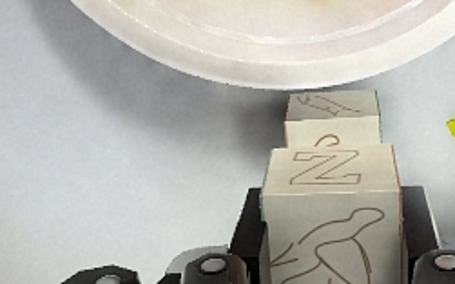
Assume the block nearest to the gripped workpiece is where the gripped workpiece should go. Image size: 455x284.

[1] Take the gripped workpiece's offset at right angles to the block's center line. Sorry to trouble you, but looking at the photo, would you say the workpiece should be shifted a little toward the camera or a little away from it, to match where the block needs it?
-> away
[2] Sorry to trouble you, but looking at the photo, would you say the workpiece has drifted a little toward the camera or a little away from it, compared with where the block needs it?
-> toward
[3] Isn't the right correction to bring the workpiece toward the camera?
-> No
